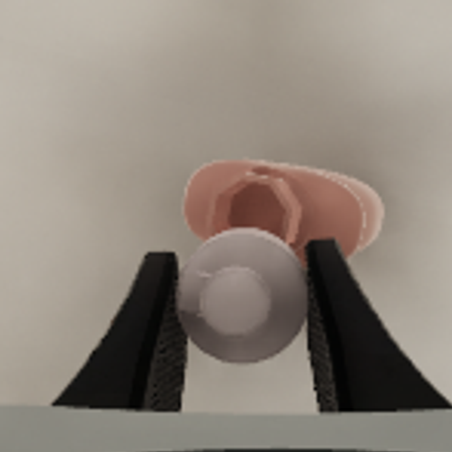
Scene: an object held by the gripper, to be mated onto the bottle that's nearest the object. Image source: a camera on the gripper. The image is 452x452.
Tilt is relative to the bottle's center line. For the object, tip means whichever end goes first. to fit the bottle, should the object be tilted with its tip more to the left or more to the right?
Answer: right
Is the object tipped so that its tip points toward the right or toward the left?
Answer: Its tip points toward the left.
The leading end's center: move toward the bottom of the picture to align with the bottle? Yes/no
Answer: No
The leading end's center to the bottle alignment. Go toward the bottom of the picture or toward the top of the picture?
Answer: Up
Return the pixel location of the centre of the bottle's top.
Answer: (248, 216)
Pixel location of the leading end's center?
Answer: (245, 287)
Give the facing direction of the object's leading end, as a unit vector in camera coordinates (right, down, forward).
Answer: [0.12, -0.03, 0.99]
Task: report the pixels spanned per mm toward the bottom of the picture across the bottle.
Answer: 4.5
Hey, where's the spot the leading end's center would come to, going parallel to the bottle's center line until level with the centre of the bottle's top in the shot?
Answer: (257, 280)
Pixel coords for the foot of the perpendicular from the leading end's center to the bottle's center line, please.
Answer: (235, 219)
